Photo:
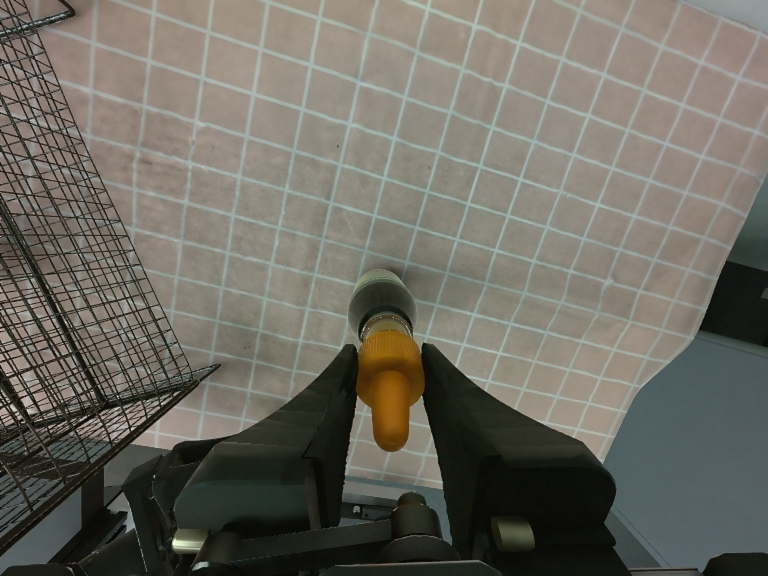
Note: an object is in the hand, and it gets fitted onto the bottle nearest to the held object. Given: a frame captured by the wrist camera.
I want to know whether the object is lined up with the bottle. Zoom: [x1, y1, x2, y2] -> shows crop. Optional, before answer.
[300, 280, 480, 460]
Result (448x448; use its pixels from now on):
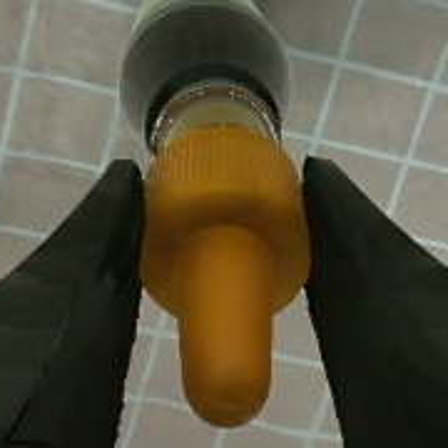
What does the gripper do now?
Tilt the object's tail end 4° right and 8° closer to the camera, pivoting on its leading end. Then slide it straight on.
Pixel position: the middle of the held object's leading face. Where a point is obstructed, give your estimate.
(222, 193)
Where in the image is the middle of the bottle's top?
(221, 181)
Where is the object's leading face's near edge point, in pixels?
(210, 124)
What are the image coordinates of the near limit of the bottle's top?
(211, 123)
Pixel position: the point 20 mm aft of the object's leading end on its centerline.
(225, 266)
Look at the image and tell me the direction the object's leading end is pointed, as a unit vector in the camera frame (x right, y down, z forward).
[0.00, -0.33, 0.94]
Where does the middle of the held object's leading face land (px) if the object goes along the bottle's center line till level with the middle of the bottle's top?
(220, 182)
